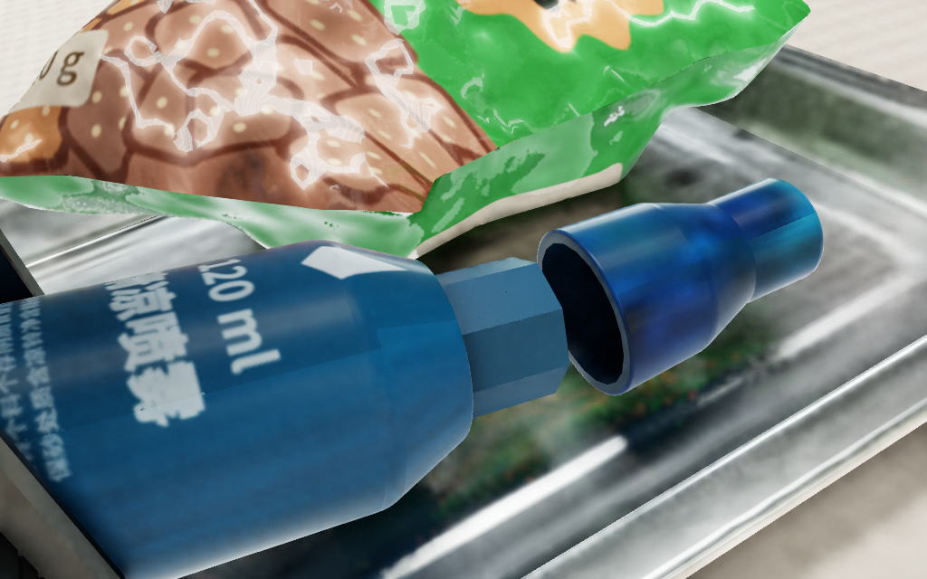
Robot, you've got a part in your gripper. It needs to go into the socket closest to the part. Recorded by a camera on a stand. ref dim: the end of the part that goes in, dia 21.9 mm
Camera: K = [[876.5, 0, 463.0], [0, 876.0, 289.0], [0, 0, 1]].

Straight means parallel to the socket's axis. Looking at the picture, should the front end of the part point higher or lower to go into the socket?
higher

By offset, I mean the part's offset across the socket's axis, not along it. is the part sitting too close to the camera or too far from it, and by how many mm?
too far from the camera, 2.1 mm

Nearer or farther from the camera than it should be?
farther

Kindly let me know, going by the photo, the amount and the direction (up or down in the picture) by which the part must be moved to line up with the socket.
Down, 1.5 mm

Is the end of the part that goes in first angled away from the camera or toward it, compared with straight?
away

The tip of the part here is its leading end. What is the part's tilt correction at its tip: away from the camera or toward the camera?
The tip needs 5° toward the camera.

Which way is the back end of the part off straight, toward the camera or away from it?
Toward the camera, by 5°.
